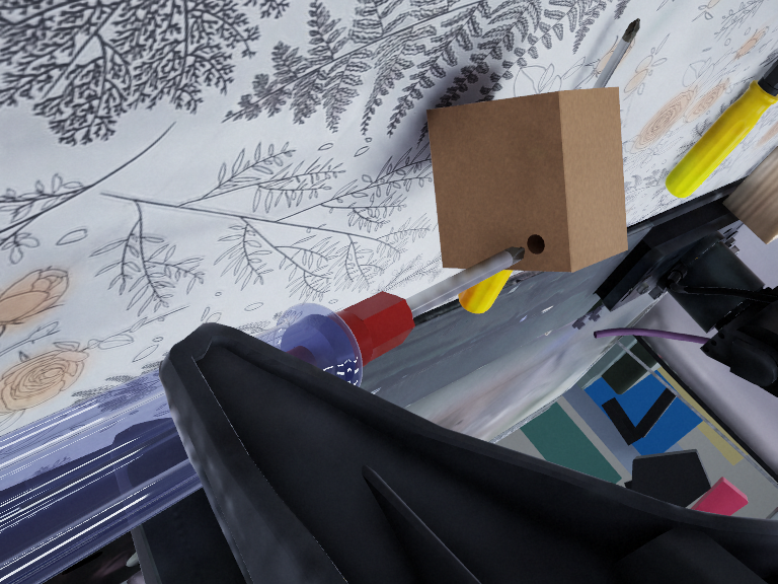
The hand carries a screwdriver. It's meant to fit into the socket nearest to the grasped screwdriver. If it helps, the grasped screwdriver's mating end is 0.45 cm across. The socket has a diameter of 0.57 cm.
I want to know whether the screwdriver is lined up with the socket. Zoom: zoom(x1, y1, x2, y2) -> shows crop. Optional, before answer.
zoom(450, 200, 590, 340)
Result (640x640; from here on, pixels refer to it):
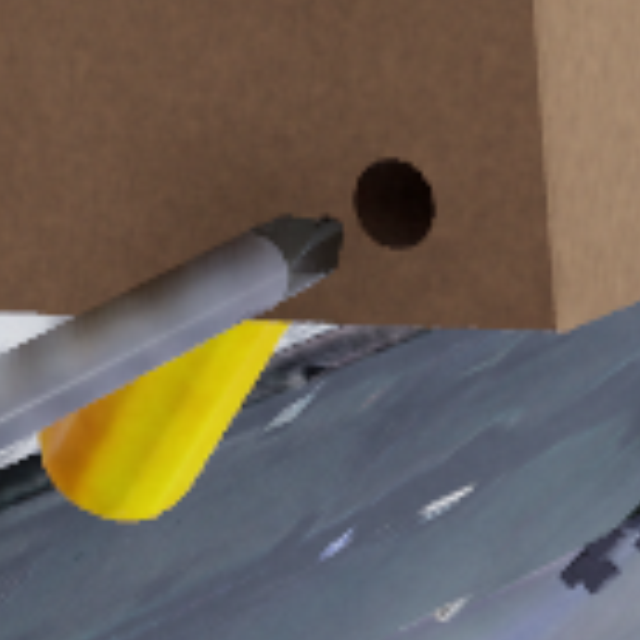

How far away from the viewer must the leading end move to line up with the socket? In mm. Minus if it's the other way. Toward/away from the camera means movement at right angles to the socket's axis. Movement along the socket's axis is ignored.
1.9

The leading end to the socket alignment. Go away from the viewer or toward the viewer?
away

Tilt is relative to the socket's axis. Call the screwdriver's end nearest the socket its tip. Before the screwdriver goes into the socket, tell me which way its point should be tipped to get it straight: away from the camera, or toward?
Toward

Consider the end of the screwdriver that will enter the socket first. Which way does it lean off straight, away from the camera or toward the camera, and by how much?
Away from the camera, 2°

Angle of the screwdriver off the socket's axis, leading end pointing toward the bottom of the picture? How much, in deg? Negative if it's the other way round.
-5

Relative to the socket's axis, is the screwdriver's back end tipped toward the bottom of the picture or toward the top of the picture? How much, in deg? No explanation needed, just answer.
5° down

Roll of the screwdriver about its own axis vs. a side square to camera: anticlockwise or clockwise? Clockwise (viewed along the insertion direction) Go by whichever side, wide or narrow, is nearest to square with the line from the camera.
clockwise

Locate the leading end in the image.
(336,229)

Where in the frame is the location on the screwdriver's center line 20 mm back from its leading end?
(161,318)

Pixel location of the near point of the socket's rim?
(432,191)

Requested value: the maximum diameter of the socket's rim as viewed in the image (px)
93

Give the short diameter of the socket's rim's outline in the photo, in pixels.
79

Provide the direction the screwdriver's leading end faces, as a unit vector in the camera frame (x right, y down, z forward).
[0.61, -0.29, 0.74]

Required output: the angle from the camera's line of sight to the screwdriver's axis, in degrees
32

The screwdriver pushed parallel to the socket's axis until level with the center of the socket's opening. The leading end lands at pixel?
(420,200)
